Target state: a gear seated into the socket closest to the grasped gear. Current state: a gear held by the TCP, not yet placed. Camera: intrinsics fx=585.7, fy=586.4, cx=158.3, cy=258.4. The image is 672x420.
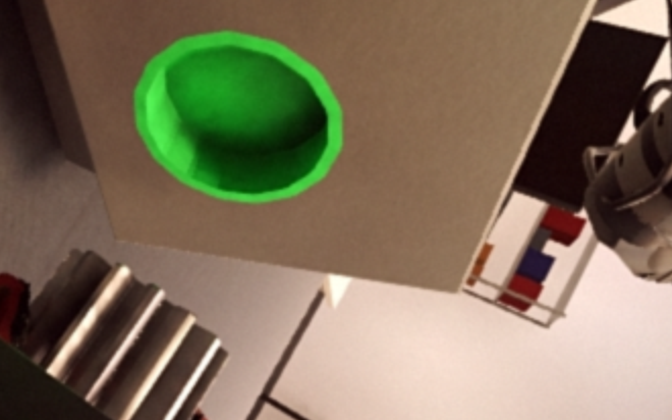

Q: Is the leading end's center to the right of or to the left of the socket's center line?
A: left
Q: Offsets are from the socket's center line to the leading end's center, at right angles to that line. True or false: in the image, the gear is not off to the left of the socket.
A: False
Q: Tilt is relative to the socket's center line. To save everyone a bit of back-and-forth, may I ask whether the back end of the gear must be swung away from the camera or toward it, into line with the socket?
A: Toward
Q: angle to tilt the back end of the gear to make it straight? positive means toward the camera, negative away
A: +18°
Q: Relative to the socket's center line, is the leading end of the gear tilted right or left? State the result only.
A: right
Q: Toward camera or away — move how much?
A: 20.1 mm toward the camera.
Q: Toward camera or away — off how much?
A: 20.1 mm away from the camera.
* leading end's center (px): [148, 306]
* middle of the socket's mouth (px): [233, 128]
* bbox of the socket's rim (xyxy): [146, 45, 328, 193]
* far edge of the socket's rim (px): [211, 187]
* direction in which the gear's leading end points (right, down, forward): [0.56, -0.79, 0.27]
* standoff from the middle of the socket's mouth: 41.4 mm
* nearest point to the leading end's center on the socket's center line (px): [185, 265]
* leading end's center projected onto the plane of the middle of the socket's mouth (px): [196, 177]
